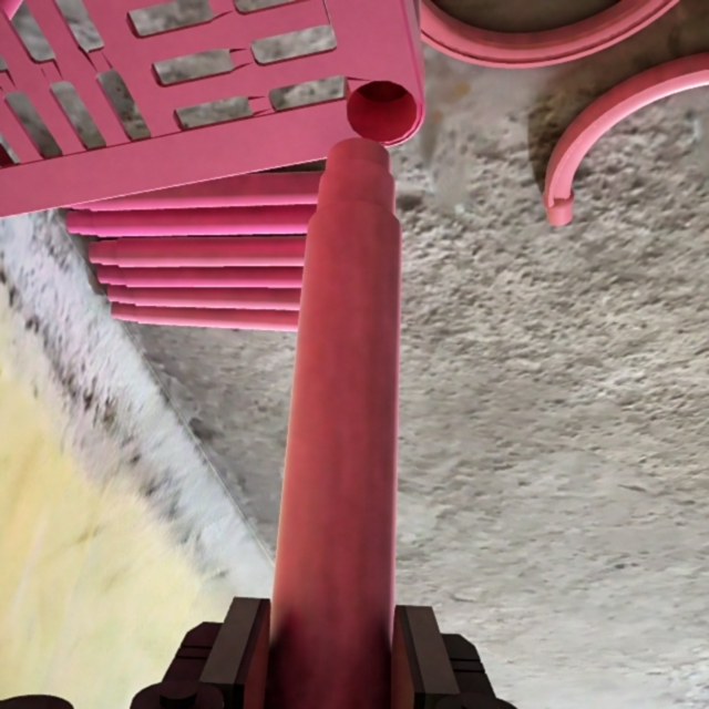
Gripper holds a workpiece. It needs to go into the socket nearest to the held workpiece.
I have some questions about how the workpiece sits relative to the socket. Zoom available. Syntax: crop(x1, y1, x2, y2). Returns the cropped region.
crop(190, 0, 550, 360)
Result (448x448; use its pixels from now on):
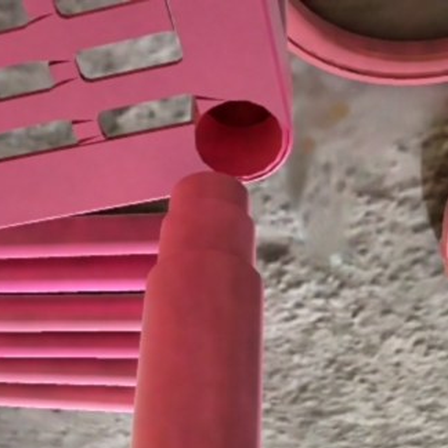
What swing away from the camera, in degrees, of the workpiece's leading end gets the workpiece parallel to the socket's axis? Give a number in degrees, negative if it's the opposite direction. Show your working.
Leading end at (210, 200)
50 mm back along its center line: (199, 390)
If it were straight, that would be at (199, 363)
The difference has a component of 30.3 px away from the camera
At about 3.55 px/mm, that's 30.3 / 3.55 = 8.5 mm
Its back end leans asin(8.5 / 50) = 10° that way, so its leading end points toward the camera
Final answer: 10
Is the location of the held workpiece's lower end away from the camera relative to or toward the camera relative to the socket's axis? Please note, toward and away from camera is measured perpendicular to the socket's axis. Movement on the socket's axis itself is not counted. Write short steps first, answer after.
Leading end at (210, 200), socket at (238, 139)
Gap along the axis ≈ 28.5 mm
Pushed straight in, it lands at (215, 128)
Its miss has a component of 10.2 px toward the camera
Scale that way ≈ 3.64 px/mm
Offset = 10.2 / 3.64 = 2.8 mm
Final answer: toward
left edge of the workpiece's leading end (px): (169, 198)
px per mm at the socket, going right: 4.1
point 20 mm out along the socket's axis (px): (236, 189)
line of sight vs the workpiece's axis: 47 degrees
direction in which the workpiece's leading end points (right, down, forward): [0.05, -0.87, 0.49]
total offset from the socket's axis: 6.5 mm
